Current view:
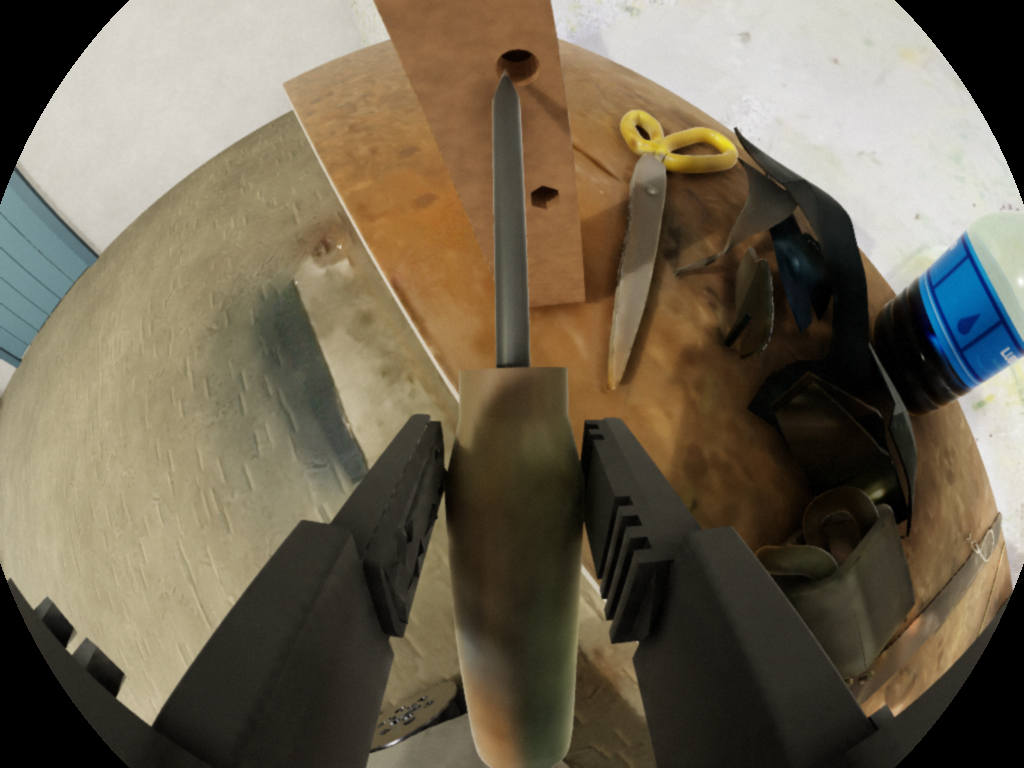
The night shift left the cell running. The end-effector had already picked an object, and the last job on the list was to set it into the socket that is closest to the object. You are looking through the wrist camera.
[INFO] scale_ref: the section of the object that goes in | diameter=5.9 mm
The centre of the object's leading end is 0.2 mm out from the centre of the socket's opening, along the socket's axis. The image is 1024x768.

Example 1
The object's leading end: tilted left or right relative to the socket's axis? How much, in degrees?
0 deg
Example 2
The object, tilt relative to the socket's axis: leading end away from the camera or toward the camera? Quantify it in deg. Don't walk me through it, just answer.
Toward, 21 deg
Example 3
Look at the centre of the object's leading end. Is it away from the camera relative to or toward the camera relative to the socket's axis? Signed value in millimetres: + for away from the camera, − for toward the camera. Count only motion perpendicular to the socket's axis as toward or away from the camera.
0
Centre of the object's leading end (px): [505, 67]
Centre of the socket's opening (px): [517, 68]
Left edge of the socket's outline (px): [495, 69]
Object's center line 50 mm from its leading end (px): [511, 252]
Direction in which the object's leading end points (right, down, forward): [-0.03, -1.00, 0.00]
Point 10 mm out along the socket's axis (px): [519, 82]
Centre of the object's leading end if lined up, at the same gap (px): [517, 68]
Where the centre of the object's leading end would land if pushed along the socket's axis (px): [505, 66]
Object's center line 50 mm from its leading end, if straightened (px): [505, 186]
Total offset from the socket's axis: 3 mm
